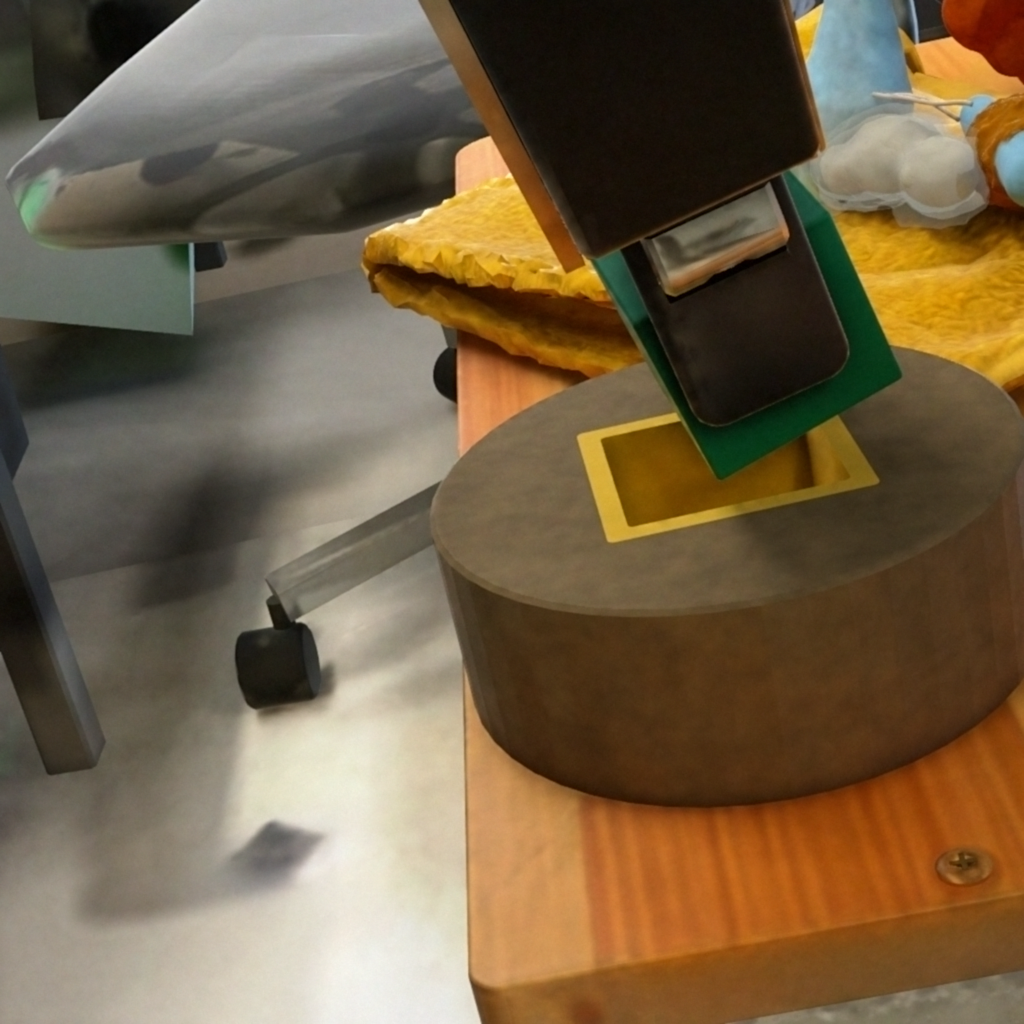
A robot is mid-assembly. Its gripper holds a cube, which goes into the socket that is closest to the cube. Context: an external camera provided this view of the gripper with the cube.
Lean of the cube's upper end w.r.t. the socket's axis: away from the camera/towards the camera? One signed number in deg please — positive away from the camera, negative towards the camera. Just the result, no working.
-13
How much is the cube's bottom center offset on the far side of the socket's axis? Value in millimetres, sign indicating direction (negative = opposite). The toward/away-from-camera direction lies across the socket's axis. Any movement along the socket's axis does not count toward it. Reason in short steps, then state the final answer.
Bottom at (776, 382), socket at (718, 457)
Gap along the axis ≈ 9.8 mm
Pushed straight in, it lands at (785, 443)
Its miss has a component of 3.5 px away from the camera
Scale that way ≈ 2.92 px/mm
Offset = 3.5 / 2.92 = 1.2 mm
Answer: 1.2
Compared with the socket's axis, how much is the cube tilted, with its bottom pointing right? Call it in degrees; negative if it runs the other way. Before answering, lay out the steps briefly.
Bottom at (776, 382)
10 mm back along its center line: (750, 330)
If it were straight, that would be at (766, 318)
The difference has a component of 18.3 px left
At about 7.14 px/mm, that's 18.3 / 7.14 = 2.6 mm
Its upper end leans asin(2.6 / 10) = 15° that way, so its bottom points right
Answer: 15
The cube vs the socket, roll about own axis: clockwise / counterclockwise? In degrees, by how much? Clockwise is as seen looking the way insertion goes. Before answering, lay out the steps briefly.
Across its bottom, its midline runs from (687, 432) to (865, 331)
Matched to the socket, that would run from (685, 428) to (868, 335)
So it's rolled about 5° counterclockwise
Answer: 5 degrees counterclockwise
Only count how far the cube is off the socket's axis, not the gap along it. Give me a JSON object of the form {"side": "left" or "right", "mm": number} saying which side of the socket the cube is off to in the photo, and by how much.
{"side": "right", "mm": 9.9}
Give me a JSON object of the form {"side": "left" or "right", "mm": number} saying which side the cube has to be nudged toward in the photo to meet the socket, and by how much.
{"side": "left", "mm": 9.9}
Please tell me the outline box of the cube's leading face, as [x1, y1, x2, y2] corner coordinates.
[658, 287, 905, 484]
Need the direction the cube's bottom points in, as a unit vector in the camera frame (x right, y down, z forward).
[0.45, 0.69, 0.57]
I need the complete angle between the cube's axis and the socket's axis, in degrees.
19
